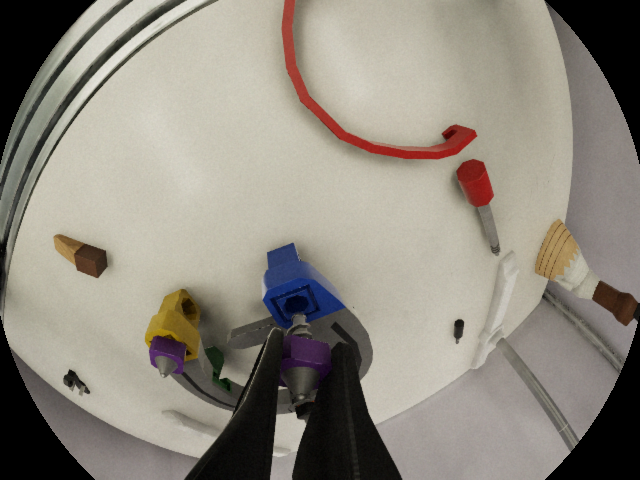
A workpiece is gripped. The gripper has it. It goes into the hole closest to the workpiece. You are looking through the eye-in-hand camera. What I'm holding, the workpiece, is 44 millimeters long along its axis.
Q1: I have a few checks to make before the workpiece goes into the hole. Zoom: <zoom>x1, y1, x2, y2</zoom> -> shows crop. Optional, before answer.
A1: <zoom>250, 270, 350, 370</zoom>
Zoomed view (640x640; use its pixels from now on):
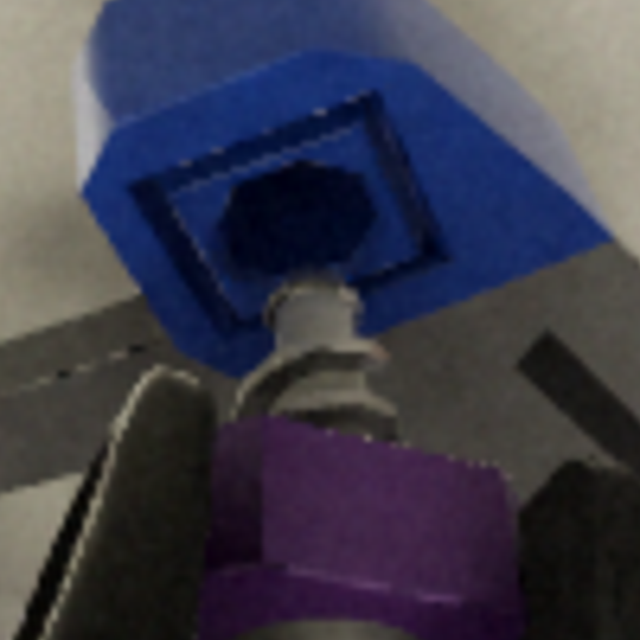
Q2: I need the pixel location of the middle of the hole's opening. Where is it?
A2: [298, 228]
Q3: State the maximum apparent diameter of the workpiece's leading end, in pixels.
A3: 84
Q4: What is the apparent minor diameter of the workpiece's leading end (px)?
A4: 60
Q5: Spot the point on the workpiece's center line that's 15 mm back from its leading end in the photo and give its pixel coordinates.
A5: [316, 440]
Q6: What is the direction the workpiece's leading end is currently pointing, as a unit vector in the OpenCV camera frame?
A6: [-0.09, -0.42, 0.90]
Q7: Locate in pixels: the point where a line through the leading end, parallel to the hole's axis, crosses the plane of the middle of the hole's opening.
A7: [297, 226]
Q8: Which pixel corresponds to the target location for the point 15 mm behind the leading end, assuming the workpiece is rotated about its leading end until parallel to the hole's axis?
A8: [351, 442]
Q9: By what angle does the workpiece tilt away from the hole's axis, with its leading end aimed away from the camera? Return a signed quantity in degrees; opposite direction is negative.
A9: 3.3
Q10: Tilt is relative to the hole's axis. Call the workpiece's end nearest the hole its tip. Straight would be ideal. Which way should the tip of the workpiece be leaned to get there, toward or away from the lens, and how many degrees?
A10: Toward the lens, 3.3°
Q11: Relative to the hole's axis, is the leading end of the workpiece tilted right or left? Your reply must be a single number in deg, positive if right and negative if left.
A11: 8.6
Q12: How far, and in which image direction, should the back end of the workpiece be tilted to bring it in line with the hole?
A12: 8.6° to the right
